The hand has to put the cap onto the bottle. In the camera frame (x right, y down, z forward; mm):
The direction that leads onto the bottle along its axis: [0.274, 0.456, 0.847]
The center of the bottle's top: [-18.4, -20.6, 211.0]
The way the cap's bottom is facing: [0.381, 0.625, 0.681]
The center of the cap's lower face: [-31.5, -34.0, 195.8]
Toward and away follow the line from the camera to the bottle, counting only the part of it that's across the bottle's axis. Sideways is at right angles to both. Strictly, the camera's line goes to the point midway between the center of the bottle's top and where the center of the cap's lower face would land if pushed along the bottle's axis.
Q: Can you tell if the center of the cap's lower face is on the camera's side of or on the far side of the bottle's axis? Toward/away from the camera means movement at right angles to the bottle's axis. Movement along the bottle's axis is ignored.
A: Far side
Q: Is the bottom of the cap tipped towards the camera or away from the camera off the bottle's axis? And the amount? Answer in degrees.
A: Towards, 15 degrees
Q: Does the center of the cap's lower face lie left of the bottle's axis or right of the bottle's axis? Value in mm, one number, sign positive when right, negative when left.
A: -4.0
